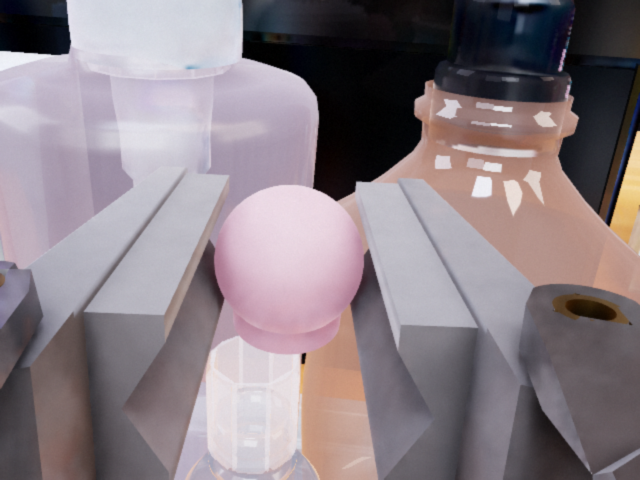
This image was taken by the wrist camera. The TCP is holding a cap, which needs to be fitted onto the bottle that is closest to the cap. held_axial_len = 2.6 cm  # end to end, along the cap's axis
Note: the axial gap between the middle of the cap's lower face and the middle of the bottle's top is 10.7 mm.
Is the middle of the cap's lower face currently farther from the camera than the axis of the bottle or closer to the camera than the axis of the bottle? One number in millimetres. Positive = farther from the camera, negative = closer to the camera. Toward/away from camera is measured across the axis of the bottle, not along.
-2.9
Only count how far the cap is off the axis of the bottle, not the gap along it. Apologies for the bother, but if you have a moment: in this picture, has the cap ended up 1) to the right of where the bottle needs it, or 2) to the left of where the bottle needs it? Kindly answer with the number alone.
1
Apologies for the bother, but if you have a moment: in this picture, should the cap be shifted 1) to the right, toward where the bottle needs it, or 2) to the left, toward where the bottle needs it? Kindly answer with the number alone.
2
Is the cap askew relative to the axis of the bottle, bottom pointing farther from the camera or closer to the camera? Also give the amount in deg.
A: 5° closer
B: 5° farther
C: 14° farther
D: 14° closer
B
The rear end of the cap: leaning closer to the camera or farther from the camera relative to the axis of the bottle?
Closer
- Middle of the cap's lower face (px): [286, 320]
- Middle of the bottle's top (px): [254, 358]
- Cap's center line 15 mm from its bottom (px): [290, 249]
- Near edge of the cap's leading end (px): [287, 355]
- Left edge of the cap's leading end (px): [233, 319]
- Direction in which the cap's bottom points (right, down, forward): [-0.06, 0.86, 0.51]
